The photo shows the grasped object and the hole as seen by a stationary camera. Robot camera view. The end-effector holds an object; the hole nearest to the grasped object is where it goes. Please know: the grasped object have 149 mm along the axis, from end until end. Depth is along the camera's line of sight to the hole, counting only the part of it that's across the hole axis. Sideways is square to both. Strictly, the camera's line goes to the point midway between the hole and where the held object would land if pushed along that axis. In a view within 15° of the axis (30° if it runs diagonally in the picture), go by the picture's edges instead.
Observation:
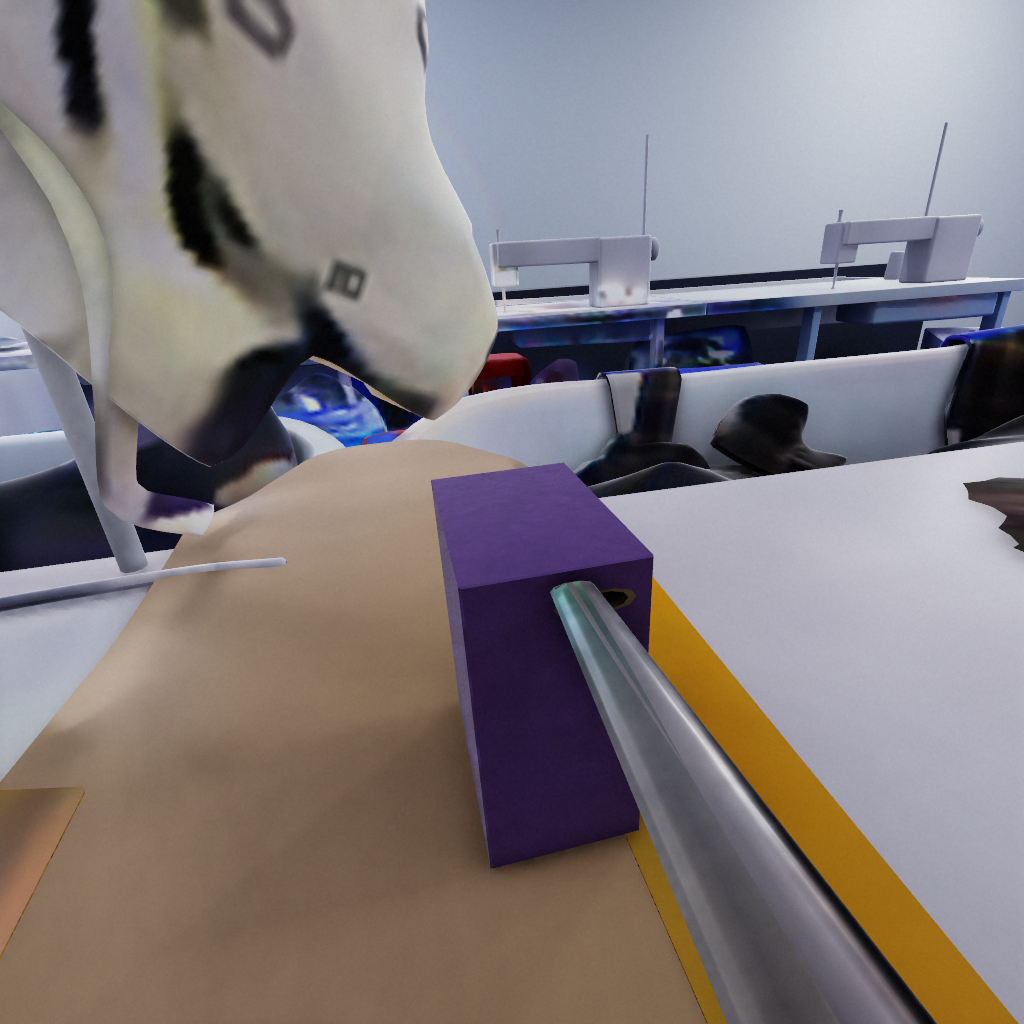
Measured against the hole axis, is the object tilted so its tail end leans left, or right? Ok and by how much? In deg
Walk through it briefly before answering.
Leading end at [570, 585]
50 mm back along its center line: [742, 876]
If it were straight, that would be at [748, 875]
The difference has a component of 5.4 px left
At about 11.35 px/mm, that's 5.4 / 11.35 = 0.5 mm
Its tail end leans asin(0.5 / 50) = 1° that way, so its leading end points right
Answer: 1° left
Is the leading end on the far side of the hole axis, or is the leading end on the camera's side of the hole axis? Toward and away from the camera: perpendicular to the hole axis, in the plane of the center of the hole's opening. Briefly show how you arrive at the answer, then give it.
Leading end at [570, 585], hole at [595, 602]
Gap along the axis ≈ 1.8 mm
Pushed straight in, it lands at [567, 580]
Its miss has a component of 33.6 px towards the camera
Scale that way ≈ 4.62 px/mm
Offset = 33.6 / 4.62 = 7.3 mm
Answer: camera's side
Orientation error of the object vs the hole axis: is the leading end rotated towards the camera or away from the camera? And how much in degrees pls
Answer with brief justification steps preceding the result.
If it were straight, the object would be seen about 36° from end-on
It's seen about 36° from end-on
Its tail end leans 36 - 36 = 0°
Answer: 0°
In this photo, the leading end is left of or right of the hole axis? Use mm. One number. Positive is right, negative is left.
-2.0
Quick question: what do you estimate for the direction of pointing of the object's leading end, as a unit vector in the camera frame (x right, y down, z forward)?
[-0.21, -0.39, 0.90]
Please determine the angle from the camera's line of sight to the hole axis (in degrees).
39
